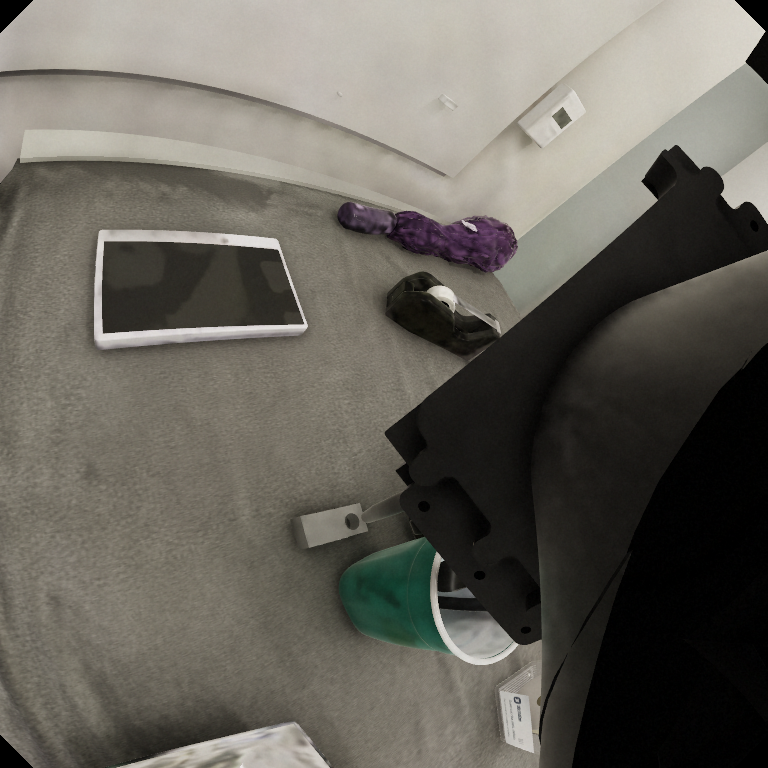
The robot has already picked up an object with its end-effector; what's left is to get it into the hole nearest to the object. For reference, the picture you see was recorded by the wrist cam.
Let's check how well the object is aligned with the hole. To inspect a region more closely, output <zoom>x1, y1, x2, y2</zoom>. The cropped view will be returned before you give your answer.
<zoom>330, 460, 430, 560</zoom>
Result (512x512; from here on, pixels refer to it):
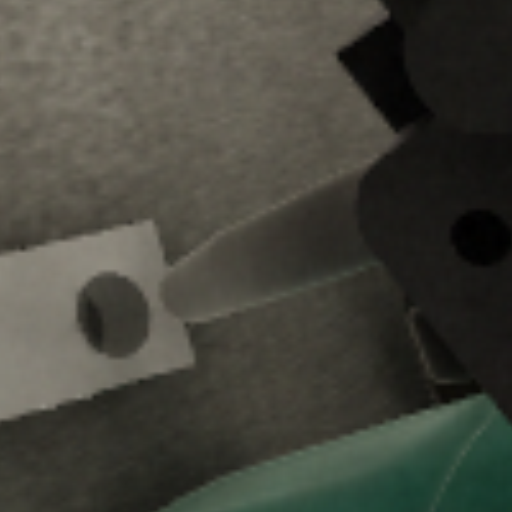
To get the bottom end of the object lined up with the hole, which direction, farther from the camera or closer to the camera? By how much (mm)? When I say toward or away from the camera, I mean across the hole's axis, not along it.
3.3 mm closer
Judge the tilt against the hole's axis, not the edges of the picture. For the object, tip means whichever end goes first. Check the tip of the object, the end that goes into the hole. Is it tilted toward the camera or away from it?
Away from it
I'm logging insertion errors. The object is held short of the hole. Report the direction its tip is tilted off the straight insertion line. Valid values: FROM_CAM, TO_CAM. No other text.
FROM_CAM
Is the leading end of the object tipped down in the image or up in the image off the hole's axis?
down
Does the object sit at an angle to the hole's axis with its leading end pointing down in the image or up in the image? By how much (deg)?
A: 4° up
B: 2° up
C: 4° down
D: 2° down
C
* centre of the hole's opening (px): (114, 315)
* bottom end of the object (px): (183, 295)
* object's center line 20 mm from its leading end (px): (245, 267)
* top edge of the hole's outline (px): (101, 272)
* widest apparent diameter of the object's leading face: 62 px
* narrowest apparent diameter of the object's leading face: 54 px
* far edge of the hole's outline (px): (149, 305)
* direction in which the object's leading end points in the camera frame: [-0.46, 0.50, 0.73]
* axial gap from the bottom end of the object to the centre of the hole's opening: 14.6 mm
